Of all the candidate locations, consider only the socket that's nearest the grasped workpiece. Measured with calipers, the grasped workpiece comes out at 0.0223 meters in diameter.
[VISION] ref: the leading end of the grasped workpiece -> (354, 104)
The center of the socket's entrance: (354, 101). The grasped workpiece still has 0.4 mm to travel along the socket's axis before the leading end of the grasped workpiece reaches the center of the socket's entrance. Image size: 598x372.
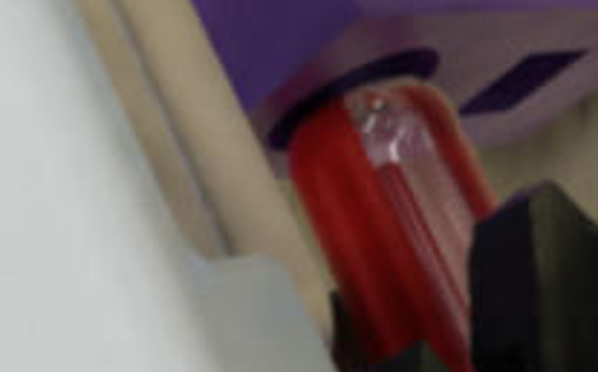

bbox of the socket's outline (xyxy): [266, 48, 440, 151]
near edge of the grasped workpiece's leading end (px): (343, 84)
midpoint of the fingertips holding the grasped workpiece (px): (435, 261)
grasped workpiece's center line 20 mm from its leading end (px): (421, 250)
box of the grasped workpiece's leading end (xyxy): [286, 66, 421, 140]
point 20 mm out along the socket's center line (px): (429, 243)
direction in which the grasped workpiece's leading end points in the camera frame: [-0.39, -0.81, 0.43]
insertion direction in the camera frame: [-0.44, -0.80, 0.41]
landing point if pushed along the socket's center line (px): (353, 102)
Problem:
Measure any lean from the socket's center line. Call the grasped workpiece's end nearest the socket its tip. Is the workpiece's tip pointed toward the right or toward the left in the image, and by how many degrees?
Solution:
Toward the right, 3°
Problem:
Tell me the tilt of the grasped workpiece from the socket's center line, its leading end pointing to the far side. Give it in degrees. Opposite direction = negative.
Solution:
1
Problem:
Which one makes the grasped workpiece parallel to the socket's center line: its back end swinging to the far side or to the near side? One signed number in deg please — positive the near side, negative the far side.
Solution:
-1
